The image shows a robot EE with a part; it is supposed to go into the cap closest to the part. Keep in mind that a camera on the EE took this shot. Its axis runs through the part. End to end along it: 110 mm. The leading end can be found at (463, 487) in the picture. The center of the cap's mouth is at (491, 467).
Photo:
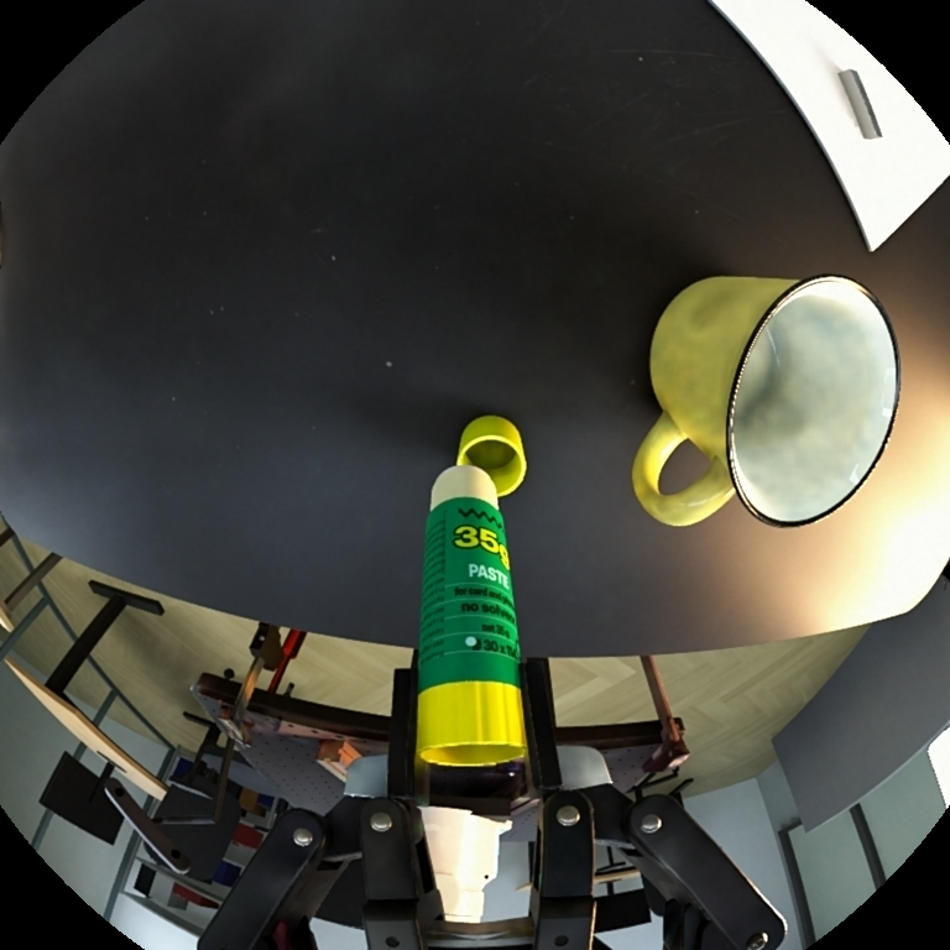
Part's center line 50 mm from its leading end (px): (466, 579)
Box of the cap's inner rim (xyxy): [460, 438, 522, 494]
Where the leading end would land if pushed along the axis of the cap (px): (464, 477)

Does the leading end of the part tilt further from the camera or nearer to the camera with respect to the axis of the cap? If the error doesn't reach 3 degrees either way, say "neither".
Nearer

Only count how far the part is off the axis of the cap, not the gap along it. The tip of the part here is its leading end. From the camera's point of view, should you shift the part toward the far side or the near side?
The near side

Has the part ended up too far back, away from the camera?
Yes

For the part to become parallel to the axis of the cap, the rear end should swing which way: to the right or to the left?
Left
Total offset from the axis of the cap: 13.0 mm
